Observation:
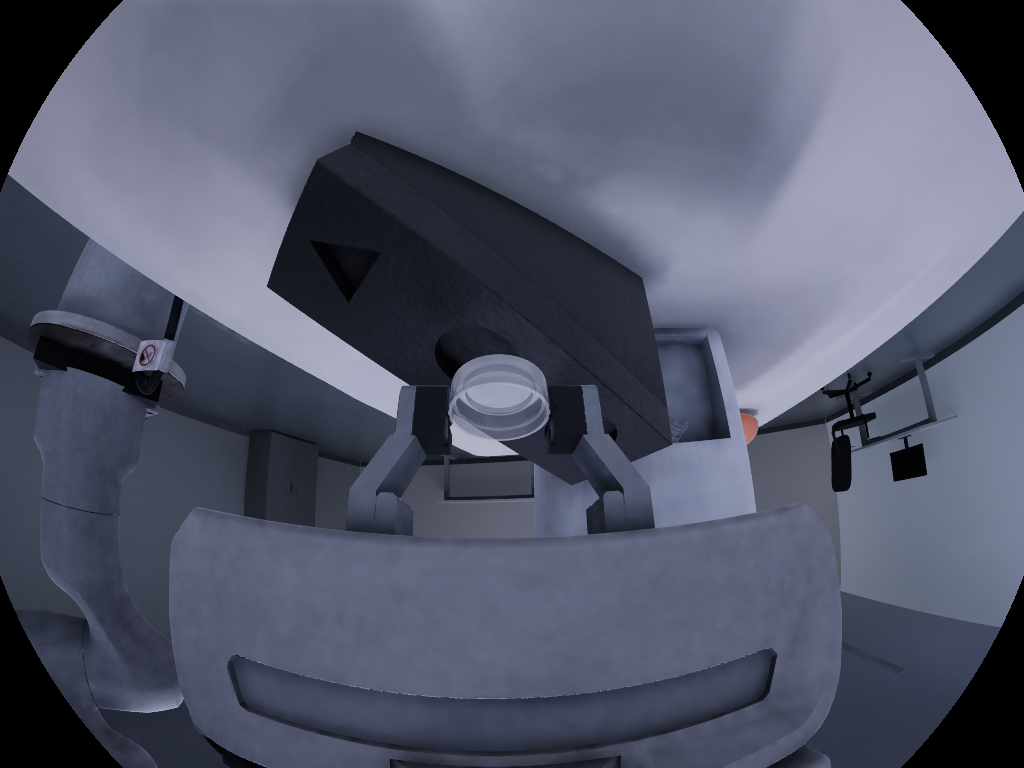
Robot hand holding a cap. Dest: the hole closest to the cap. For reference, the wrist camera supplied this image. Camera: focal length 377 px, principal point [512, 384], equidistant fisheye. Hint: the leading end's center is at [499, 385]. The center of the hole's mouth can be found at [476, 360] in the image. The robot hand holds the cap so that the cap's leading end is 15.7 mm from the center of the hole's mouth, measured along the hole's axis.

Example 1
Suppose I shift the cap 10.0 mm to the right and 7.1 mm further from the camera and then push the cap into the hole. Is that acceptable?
Not yet. That move goes the wrong way. Tilt the cap's back end 10° to the left, pivoting on its leading end. Shift the cap 10.0 mm to the left and 7.1 mm further from the camera. Then slide it straight in.
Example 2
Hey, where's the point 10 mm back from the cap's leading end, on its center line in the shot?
[499, 410]
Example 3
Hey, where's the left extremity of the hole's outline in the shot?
[434, 348]
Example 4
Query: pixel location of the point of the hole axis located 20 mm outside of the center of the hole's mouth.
[463, 400]
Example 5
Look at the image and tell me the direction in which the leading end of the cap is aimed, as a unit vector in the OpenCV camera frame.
[-0.02, -0.77, 0.63]
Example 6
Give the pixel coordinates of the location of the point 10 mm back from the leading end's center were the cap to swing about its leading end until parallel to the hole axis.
[493, 408]
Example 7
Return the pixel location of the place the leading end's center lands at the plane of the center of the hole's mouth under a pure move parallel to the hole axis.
[506, 354]
